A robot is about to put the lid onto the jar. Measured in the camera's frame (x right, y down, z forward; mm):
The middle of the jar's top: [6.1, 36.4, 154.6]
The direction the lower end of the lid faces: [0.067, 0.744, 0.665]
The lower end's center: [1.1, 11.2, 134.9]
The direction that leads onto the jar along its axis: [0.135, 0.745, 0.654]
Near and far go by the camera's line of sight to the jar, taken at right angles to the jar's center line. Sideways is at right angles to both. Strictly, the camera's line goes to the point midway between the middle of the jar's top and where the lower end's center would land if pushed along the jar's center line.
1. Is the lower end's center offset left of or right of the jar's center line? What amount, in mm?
0.3 mm left

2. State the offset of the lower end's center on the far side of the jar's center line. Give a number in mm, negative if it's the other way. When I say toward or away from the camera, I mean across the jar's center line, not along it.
1.8

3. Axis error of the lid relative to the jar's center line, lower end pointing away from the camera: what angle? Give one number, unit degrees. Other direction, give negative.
1

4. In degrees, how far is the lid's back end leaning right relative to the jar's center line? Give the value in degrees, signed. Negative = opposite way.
4
